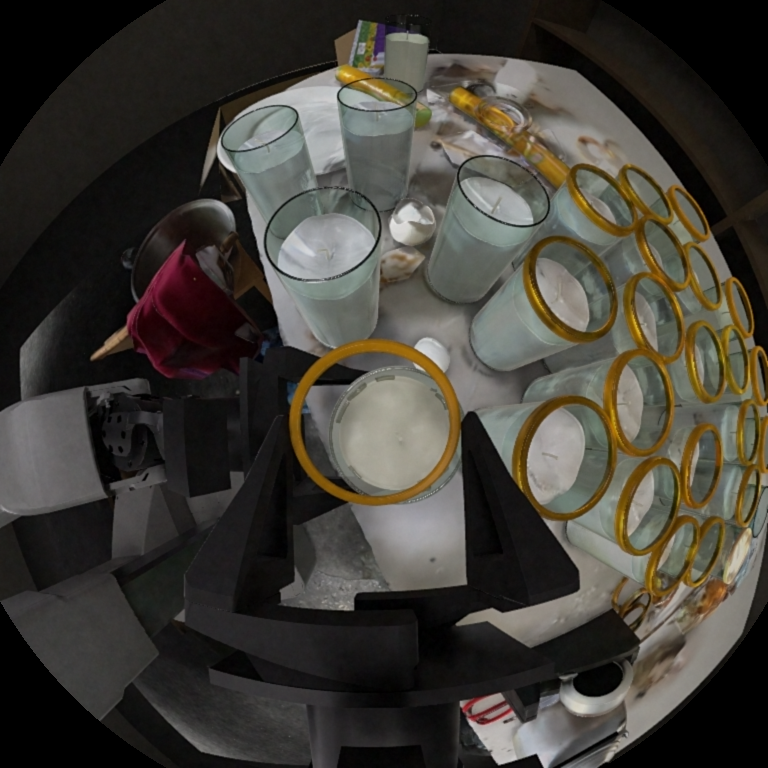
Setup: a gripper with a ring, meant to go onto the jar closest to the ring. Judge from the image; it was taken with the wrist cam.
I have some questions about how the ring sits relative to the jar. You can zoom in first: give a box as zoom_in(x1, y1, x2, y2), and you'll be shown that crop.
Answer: zoom_in(180, 210, 490, 520)
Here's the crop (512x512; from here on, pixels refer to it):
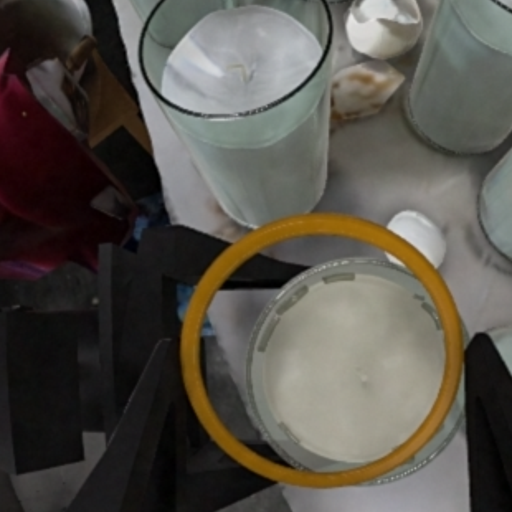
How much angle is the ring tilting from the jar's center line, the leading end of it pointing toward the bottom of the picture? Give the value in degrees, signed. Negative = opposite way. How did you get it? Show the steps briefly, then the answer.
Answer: Leading end at (322, 353)
10 mm back along its center line: (322, 363)
If it were straight, that would be at (321, 354)
The difference has a component of 9.0 px toward the bottom of the picture
At about 3.95 px/mm, that's 9.0 / 3.95 = 2.3 mm
Its back end leans asin(2.3 / 10) = 13° that way, so its leading end points toward the top of the picture
Answer: -13
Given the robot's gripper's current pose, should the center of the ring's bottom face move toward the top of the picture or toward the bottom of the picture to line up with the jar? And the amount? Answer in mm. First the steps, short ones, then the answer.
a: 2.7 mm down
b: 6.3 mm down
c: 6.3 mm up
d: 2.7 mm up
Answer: Leading end at (322, 353), jar at (361, 373)
Gap along the axis ≈ 11.7 mm
Pushed straight on, it lands at (323, 352)
Its miss has a component of 21.3 px toward the top of the picture
Scale that way ≈ 3.38 px/mm
Offset = 21.3 / 3.38 = 6.3 mm
Answer: b
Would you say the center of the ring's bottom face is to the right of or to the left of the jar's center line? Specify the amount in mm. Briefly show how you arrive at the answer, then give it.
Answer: Leading end at (322, 353), jar at (361, 373)
Gap along the axis ≈ 11.7 mm
Pushed straight on, it lands at (323, 352)
Its miss has a component of 38.5 px to the left
Scale that way ≈ 3.39 px/mm
Offset = 38.5 / 3.39 = 11.4 mm
Answer: 11.4 mm left
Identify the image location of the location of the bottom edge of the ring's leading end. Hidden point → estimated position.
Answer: (322, 477)
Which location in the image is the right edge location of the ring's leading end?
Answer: (458, 351)
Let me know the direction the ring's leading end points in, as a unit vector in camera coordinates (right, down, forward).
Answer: [-0.03, -0.12, 0.99]
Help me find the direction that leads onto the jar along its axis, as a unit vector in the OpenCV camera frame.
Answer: [-0.01, 0.11, 0.99]
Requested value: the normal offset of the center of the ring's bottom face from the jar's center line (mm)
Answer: 13.0
